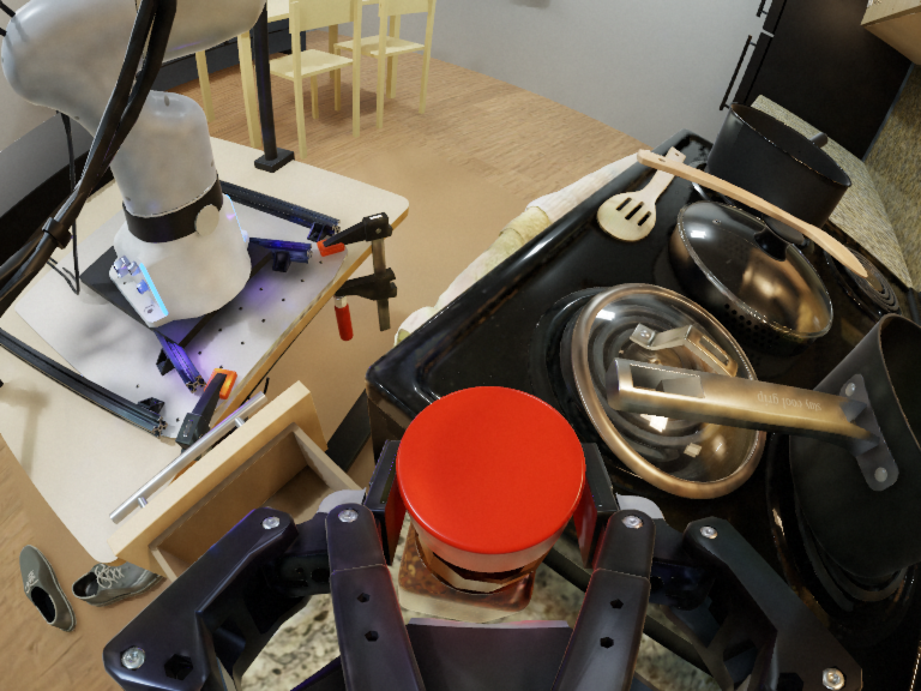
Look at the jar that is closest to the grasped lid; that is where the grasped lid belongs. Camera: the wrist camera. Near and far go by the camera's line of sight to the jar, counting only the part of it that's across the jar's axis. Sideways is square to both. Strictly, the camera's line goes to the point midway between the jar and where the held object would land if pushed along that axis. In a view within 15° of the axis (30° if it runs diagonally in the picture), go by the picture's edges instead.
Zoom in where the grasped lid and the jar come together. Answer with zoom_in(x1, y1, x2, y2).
zoom_in(330, 400, 620, 690)
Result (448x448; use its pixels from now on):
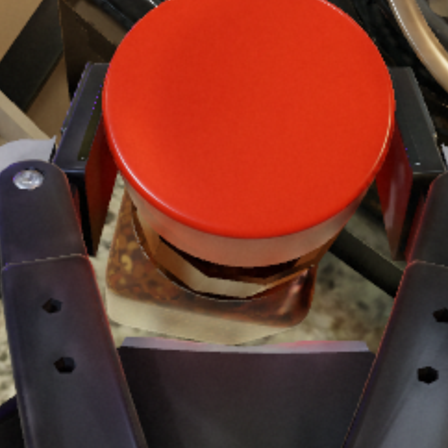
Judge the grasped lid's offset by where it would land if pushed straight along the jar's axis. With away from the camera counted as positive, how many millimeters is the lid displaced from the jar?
3 mm
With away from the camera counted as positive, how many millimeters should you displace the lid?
-3 mm
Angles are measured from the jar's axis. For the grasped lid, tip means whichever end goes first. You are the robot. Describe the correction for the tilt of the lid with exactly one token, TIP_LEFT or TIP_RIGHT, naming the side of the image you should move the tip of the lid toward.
TIP_LEFT
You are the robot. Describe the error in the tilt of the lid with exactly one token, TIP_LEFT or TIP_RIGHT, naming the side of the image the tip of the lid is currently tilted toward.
TIP_RIGHT
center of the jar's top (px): (250, 179)
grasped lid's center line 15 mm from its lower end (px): (247, 124)
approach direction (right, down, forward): [-0.12, 0.61, 0.78]
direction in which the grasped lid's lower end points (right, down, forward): [0.04, 0.63, 0.77]
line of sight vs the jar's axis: 19 degrees
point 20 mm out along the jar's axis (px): (268, 152)
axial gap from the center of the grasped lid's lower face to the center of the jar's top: 0.006 m
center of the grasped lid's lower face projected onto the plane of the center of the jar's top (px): (241, 158)
